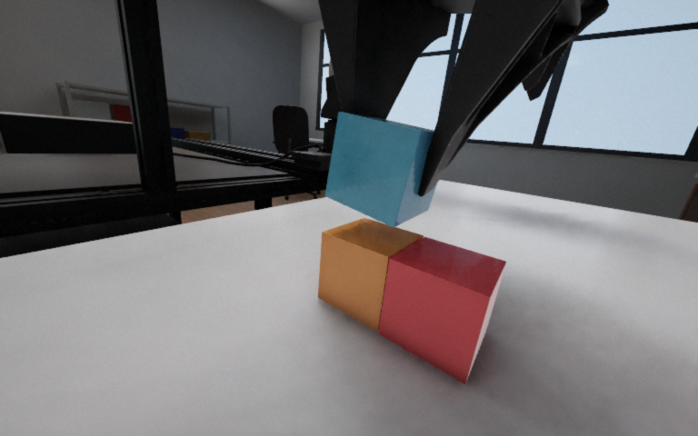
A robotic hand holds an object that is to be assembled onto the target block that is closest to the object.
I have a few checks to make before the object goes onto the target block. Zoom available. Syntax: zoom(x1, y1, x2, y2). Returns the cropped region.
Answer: zoom(230, 50, 470, 290)
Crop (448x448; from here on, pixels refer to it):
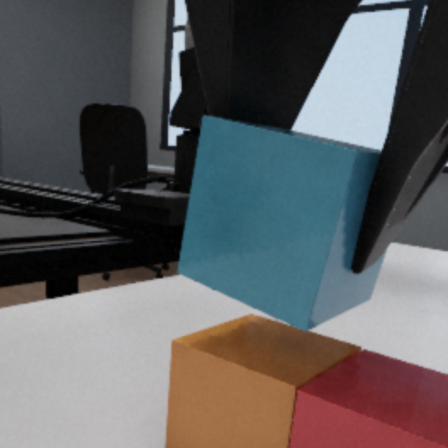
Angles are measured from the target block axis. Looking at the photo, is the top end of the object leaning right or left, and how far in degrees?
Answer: Right, 7°
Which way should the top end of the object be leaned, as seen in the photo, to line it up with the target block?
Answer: Left
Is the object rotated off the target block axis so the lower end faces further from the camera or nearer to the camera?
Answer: Further
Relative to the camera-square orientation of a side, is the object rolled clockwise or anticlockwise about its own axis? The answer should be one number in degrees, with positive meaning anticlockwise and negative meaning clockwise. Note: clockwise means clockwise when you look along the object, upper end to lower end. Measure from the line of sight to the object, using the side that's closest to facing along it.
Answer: -27
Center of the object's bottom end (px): (277, 287)
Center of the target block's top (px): (269, 343)
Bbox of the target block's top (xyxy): [170, 313, 363, 387]
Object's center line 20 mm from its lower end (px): (295, 216)
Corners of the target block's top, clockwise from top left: (170, 339), (251, 313), (363, 346), (296, 387)
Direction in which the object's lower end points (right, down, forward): [-0.19, 0.90, 0.39]
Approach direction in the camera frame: [-0.09, 0.95, 0.30]
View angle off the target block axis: 70°
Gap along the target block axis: 16.6 mm
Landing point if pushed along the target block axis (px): (270, 343)
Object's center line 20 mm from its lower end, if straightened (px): (286, 214)
